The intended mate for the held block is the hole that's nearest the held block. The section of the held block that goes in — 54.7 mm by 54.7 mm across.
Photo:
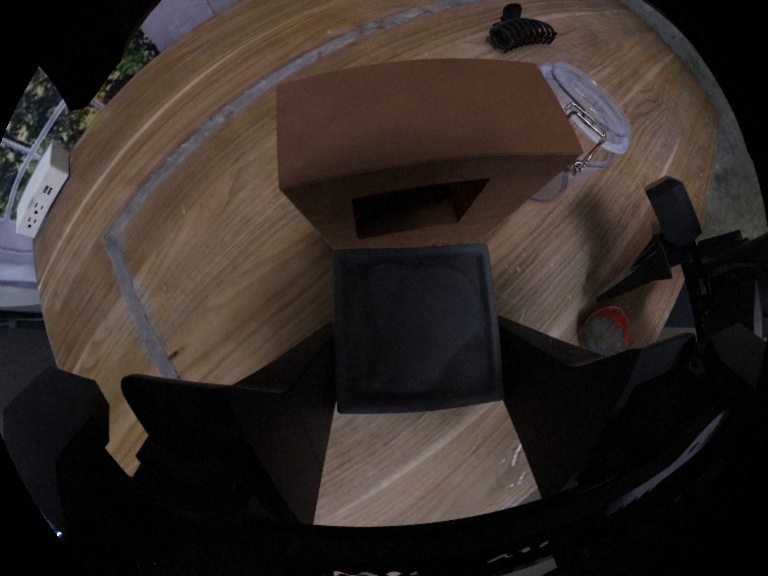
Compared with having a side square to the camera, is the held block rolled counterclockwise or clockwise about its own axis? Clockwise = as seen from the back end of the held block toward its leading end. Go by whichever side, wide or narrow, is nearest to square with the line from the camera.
Clockwise
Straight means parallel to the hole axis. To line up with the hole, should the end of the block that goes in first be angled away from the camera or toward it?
toward
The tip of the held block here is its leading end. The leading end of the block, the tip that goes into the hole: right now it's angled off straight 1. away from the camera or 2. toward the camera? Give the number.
1
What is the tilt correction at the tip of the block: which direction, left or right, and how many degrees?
Left, 6°
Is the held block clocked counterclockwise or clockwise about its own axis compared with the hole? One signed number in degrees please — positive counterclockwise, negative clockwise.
-1
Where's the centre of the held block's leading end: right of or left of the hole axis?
Left
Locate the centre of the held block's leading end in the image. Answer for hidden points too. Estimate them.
[407, 268]
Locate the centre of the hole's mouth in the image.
[413, 212]
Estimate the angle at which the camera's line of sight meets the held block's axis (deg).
72 deg
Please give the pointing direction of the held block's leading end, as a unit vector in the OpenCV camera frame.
[-0.05, -0.97, 0.25]
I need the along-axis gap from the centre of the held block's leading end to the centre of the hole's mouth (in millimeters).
24.0 mm
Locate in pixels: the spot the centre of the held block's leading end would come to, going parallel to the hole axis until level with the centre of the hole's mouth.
[396, 216]
